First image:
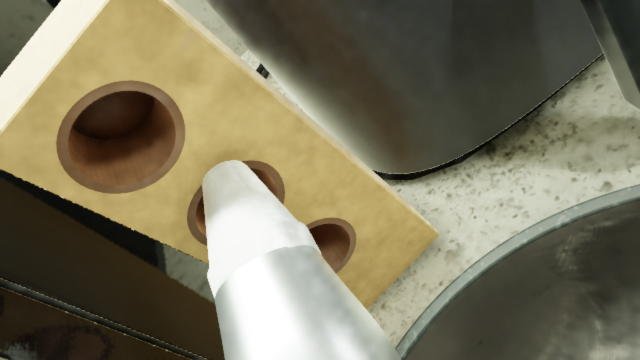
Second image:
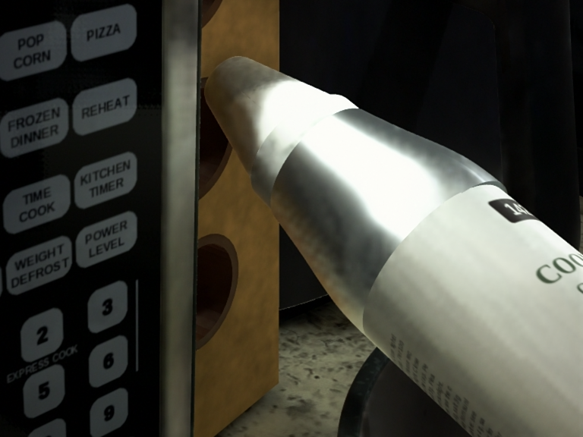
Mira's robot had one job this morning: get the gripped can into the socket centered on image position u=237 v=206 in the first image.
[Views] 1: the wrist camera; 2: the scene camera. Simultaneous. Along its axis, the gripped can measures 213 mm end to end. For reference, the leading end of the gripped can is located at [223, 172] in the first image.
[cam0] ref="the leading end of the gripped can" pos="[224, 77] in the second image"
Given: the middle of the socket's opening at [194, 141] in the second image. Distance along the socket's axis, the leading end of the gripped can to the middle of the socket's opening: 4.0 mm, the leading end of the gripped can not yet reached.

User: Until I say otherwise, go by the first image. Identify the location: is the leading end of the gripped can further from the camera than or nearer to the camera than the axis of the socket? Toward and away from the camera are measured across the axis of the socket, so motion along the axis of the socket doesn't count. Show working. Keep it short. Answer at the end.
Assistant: The first image: leading end at [223, 172], socket at [237, 206]
The second image: leading end at [224, 77], socket at [194, 141]
Let g be the gap along the axis, d the offset away from the first image's camera, and s the offset to the right in the first image
s ≈ 2.0 mm
In the first image it looks -13.7 mm out along the axis: 0.64 g + 0.76 d - 0.01 s = -13.7
In the second image it looks -21.3 mm across the axis (down is positive): 0.98 d - 0.17 s = -21.3
Solving: g = 4.0 mm, d = -21.4 mm
So: Nearer
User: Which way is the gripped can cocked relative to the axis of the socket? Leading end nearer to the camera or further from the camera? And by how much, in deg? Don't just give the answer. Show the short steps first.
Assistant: If it were straight, the gripped can would be seen about 36° from end-on
It's seen about 56° from end-on
Its rear end leans 56 - 36 = 20° further from the camera, so its leading end points nearer to the camera
So: Nearer, 20°
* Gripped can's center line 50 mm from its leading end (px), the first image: [274, 286]
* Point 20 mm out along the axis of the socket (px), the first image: [255, 235]
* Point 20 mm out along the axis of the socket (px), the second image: [247, 159]
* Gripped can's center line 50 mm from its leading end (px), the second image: [332, 171]
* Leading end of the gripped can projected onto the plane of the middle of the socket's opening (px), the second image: [213, 74]
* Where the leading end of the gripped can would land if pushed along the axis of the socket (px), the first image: [220, 167]
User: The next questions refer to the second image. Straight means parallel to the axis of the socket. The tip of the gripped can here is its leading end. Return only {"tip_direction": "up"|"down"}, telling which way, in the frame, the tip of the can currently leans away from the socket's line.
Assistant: {"tip_direction": "up"}
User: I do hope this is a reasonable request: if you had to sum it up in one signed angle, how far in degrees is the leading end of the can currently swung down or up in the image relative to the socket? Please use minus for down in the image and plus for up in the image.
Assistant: +20°
